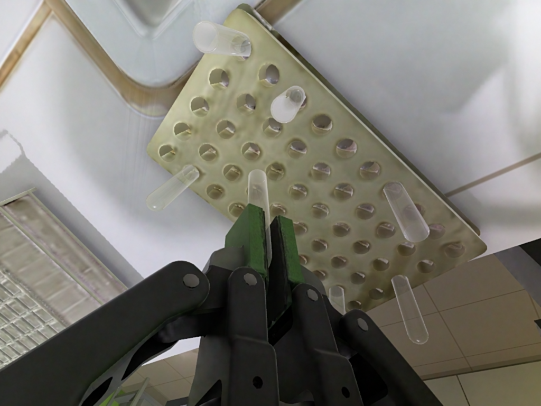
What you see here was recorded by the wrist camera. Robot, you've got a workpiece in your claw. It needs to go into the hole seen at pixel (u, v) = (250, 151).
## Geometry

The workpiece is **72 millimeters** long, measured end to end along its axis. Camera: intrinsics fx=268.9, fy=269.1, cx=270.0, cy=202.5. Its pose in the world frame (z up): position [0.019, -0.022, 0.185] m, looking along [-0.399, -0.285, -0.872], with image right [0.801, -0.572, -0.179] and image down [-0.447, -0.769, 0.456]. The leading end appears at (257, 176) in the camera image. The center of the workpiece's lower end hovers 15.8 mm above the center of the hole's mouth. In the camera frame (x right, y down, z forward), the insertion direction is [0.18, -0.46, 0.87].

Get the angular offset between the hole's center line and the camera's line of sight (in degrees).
22

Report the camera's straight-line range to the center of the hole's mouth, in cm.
18.2 cm

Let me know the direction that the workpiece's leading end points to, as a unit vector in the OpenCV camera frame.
[-0.06, -0.60, 0.80]

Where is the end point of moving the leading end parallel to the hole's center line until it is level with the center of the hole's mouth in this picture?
(262, 168)

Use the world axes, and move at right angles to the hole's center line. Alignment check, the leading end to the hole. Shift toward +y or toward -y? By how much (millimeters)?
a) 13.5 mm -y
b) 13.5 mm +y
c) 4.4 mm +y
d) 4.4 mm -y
b

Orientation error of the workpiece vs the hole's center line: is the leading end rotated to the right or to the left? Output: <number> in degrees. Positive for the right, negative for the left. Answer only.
-13

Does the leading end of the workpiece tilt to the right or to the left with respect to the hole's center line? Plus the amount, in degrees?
13 degrees left

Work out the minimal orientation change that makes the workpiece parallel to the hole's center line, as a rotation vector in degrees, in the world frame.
[-16, -5, 0]

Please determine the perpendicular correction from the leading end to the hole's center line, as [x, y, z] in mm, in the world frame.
[0.1, 13.5, 0.0]

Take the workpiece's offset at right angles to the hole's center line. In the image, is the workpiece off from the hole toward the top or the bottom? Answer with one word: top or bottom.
bottom

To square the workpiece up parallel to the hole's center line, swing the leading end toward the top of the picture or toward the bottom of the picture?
Down

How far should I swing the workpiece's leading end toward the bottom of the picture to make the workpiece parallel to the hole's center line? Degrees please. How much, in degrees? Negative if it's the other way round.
10

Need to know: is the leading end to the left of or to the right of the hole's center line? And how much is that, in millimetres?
7.8 mm right

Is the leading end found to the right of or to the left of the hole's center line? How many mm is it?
7.8 mm right

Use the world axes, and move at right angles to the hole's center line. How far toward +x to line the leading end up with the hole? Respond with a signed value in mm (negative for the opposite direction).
0.1
